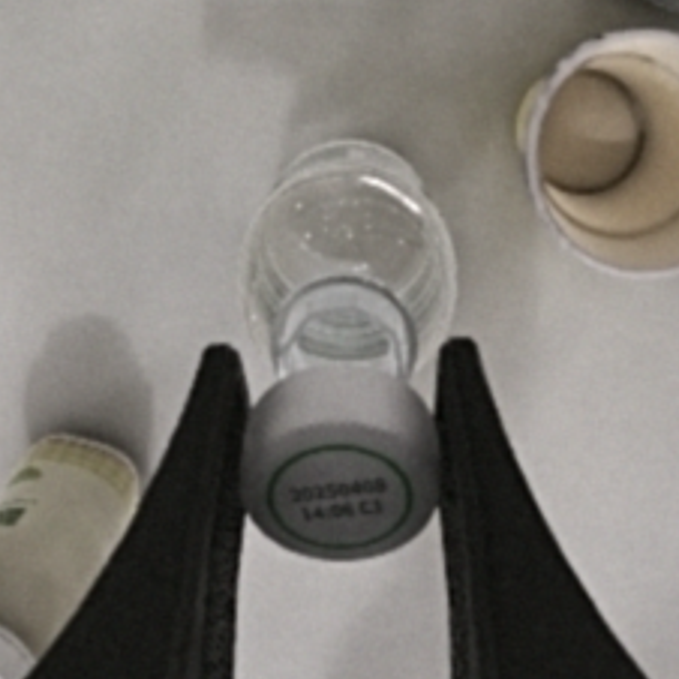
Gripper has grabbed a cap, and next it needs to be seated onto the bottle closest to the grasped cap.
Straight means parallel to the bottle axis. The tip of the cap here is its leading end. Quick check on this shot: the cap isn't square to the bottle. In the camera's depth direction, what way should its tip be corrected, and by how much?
Away from the camera, 17°
